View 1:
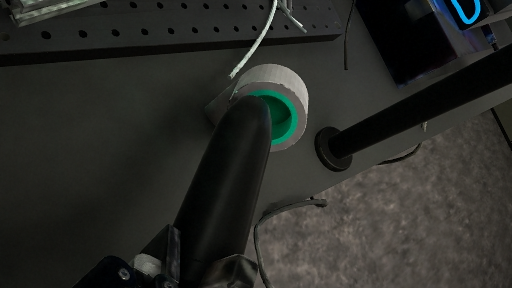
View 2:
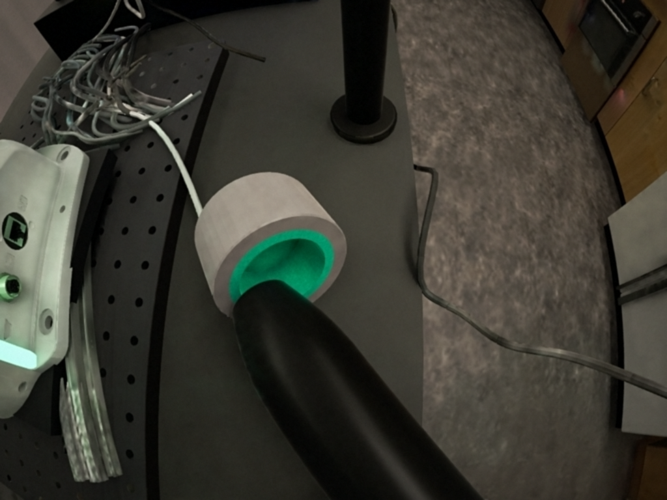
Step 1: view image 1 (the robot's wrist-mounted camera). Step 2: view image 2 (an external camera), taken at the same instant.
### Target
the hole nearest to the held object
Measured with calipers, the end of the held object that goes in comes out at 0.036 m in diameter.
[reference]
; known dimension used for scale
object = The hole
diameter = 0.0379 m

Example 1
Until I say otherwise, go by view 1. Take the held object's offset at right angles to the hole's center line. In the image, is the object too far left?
Yes
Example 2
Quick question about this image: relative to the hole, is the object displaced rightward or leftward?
It's displaced leftward.
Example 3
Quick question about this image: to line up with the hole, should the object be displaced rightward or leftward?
It should be displaced rightward.
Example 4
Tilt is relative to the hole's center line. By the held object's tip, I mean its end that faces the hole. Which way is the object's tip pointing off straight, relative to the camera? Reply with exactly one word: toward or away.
toward
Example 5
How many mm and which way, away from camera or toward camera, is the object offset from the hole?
7.2 mm toward the camera.
